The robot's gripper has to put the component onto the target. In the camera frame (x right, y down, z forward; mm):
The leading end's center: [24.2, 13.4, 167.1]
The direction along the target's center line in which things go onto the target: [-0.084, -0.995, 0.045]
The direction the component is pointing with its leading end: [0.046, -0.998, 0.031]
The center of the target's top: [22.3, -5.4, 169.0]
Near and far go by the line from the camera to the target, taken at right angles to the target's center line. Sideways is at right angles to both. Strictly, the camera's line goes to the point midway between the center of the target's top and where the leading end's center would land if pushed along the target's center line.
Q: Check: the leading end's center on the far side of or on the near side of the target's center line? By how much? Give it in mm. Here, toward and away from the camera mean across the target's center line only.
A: Near side, 1 mm
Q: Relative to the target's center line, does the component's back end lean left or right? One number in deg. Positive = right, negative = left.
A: -7
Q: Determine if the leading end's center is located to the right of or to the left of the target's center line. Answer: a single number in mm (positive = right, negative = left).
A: +1
